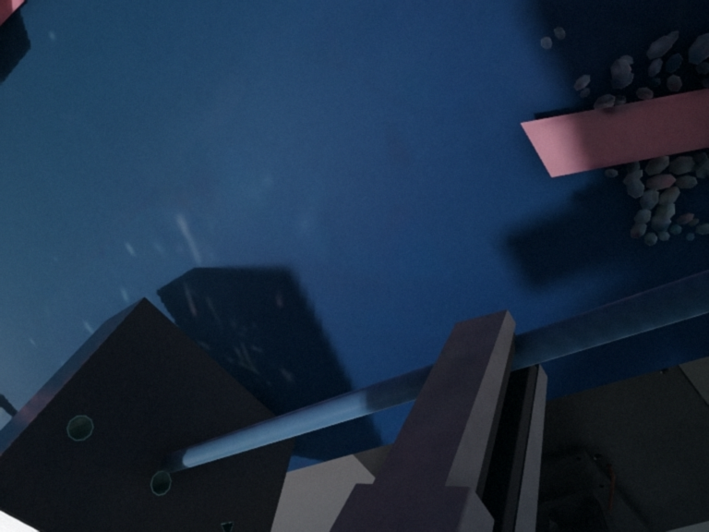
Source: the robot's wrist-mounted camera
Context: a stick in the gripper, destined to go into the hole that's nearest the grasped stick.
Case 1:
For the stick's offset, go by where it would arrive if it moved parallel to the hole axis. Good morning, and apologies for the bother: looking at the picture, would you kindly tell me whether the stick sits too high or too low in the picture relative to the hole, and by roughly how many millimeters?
Too high, by 6 mm
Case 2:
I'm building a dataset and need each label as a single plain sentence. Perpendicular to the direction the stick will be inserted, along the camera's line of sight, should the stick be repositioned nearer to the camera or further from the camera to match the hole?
It should be repositioned nearer to the camera.
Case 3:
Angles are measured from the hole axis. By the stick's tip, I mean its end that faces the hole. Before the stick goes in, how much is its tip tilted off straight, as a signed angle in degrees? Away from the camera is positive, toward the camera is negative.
+5°
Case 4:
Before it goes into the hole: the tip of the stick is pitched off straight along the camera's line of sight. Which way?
Away from the lens
